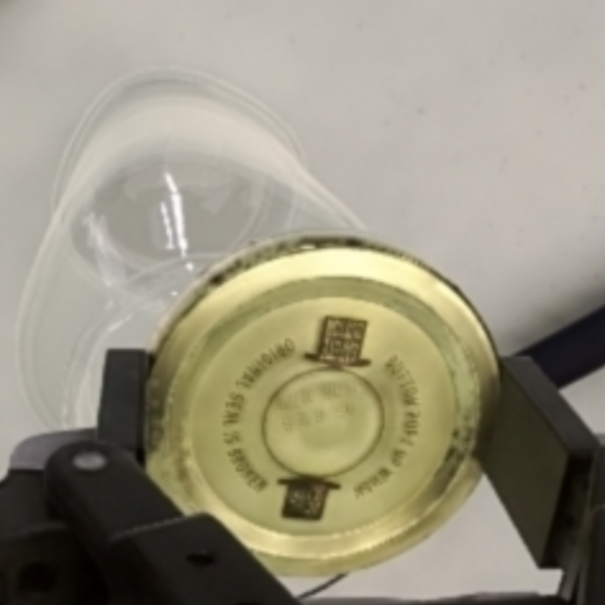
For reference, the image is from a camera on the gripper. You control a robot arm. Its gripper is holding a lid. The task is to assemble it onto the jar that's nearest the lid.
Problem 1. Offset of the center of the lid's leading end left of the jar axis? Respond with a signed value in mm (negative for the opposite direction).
-19.2
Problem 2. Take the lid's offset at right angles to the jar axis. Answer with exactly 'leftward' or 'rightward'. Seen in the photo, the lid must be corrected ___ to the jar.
leftward
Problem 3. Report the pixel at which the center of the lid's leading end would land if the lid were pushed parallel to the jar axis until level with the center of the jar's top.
[310, 383]
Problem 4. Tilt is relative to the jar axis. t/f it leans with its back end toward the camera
true
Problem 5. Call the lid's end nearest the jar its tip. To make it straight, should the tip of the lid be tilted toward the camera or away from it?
The tip should be tilted 3° toward the camera.
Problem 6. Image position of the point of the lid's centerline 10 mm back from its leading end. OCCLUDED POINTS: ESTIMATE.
[325, 425]
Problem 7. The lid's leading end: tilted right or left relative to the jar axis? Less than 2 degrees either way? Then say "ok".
ok
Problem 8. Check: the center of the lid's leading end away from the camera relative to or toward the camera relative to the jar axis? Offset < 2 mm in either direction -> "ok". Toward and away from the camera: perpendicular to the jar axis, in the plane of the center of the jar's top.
toward
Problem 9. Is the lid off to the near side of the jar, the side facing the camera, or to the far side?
near
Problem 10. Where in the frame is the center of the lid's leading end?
[316, 399]
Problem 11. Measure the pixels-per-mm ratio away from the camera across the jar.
4.5
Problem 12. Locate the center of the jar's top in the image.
[217, 428]
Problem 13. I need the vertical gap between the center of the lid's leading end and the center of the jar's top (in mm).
6.6 mm
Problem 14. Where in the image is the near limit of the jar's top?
[177, 289]
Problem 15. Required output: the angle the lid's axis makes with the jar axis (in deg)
3 degrees
